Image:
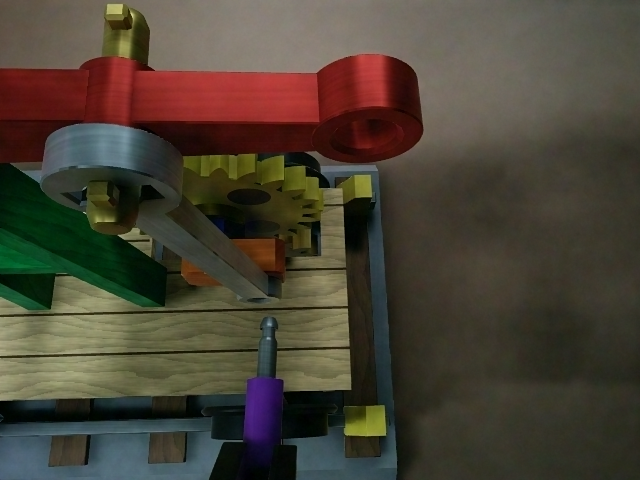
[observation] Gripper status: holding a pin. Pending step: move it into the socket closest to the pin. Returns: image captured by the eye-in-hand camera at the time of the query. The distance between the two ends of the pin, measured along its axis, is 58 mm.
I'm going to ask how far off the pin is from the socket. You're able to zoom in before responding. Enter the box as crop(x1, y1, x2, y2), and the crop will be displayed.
crop(190, 290, 340, 440)
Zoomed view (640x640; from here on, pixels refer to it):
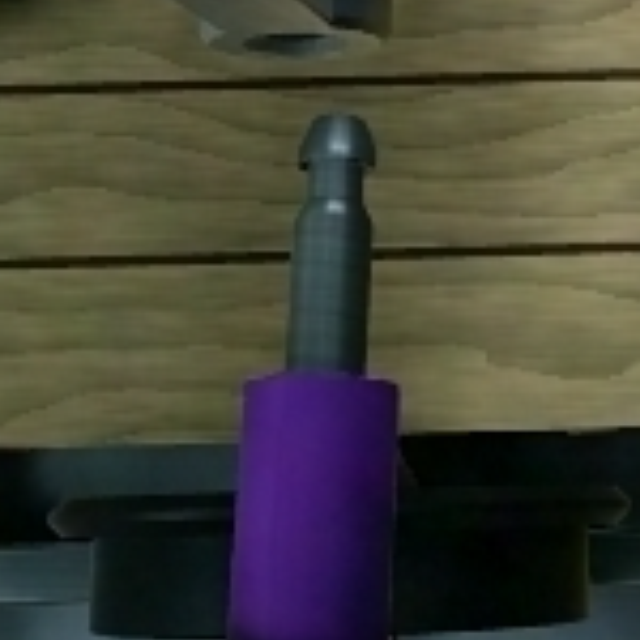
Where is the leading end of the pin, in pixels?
(339, 120)
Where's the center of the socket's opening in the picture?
(295, 42)
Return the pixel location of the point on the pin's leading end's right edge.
(374, 122)
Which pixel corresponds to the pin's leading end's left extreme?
(305, 119)
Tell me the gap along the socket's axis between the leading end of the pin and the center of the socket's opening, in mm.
6.4 mm
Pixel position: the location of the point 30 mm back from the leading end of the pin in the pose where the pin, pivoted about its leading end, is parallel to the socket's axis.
(340, 533)
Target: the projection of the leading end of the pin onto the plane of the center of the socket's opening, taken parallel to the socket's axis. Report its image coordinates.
(339, 38)
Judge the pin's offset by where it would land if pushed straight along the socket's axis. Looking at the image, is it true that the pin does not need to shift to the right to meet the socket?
Yes
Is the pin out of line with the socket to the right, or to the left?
right
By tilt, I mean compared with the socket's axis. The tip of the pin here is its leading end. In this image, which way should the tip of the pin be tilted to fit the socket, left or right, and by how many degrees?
Left, 3 degrees
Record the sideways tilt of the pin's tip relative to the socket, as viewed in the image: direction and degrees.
Right, 3°
